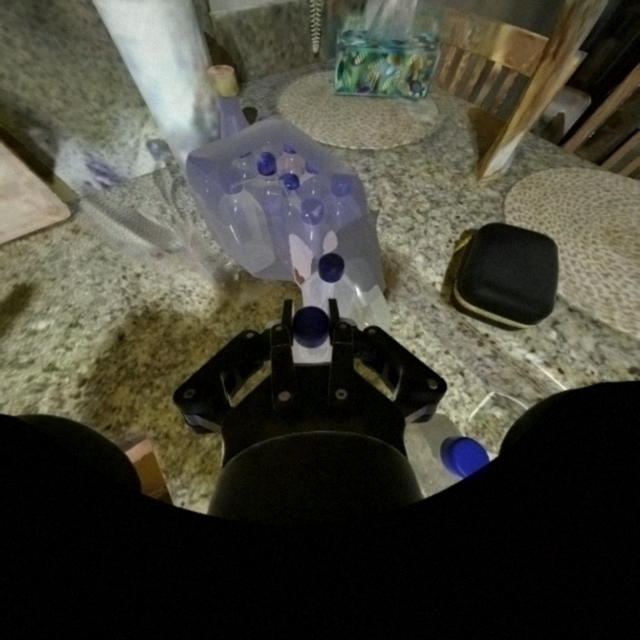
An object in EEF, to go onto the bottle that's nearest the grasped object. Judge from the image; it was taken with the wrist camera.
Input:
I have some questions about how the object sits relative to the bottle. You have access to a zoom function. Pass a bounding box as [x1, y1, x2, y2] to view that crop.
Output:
[250, 270, 350, 370]
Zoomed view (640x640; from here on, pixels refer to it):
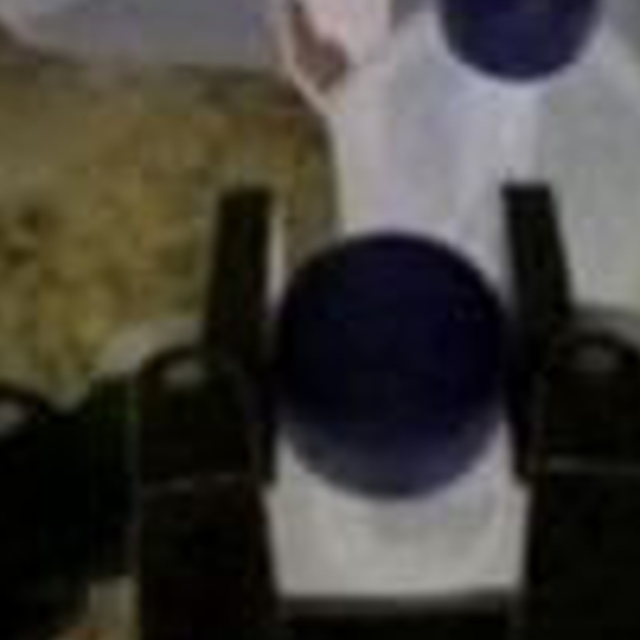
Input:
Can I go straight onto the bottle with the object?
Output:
Not yet. Swing the object's upper end 4 deg nearer to the camera, pivoting on its bottom. Shift the object 2 mm to the right. Then guide it straight on.
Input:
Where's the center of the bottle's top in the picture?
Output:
[408, 459]
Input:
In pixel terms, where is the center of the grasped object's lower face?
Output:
[391, 396]
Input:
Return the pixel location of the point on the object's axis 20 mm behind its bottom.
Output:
[387, 322]
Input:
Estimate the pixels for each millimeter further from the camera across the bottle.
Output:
6.3
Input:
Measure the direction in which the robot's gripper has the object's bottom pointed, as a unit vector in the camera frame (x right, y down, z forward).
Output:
[-0.01, 0.50, 0.87]
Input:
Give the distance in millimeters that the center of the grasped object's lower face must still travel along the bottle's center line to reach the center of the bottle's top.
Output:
Hard to tell from this far: probably 12 to 35 mm. A closer look would help.
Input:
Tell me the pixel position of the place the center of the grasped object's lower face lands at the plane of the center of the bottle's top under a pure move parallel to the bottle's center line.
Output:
[394, 460]
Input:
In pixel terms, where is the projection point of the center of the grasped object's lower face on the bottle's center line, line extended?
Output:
[407, 395]
